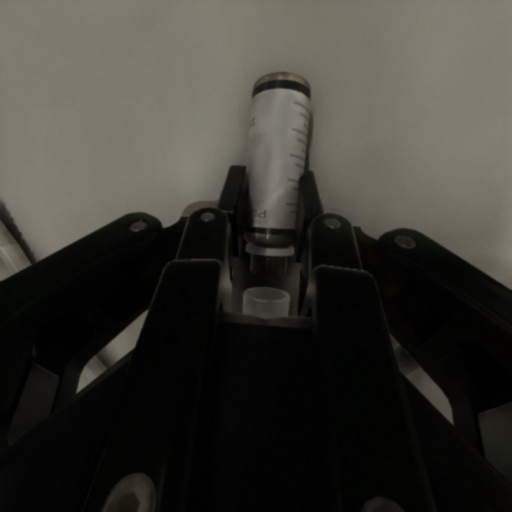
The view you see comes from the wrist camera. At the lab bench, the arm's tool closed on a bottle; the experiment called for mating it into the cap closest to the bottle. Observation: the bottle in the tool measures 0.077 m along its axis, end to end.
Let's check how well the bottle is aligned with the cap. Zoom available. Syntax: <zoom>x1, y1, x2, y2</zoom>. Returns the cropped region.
<zoom>130, 140, 330, 340</zoom>
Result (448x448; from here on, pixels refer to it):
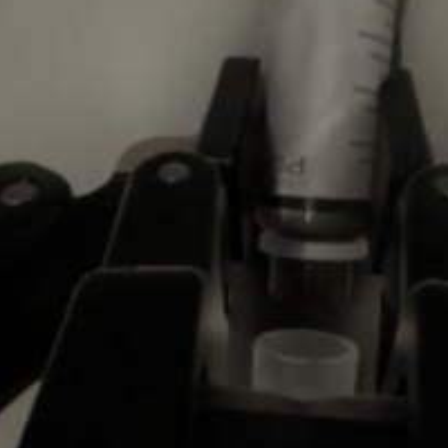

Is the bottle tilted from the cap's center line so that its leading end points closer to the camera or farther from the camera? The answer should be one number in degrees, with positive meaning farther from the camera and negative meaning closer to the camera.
0

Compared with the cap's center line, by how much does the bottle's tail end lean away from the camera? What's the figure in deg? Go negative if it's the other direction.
0

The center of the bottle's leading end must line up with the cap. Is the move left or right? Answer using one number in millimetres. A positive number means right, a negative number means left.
0.1

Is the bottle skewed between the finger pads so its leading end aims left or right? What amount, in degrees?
Left, 1 degree

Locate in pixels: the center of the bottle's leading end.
(309, 294)

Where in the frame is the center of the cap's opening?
(306, 344)

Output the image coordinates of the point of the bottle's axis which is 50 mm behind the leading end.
(328, 39)

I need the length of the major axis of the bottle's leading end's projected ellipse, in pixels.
80 px

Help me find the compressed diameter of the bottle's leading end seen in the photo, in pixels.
18 px

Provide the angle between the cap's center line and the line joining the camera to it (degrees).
71 degrees

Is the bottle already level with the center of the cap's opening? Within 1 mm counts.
No

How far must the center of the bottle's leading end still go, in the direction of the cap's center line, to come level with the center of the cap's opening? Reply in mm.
10.9 mm

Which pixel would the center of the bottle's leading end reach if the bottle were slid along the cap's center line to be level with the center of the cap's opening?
(305, 344)
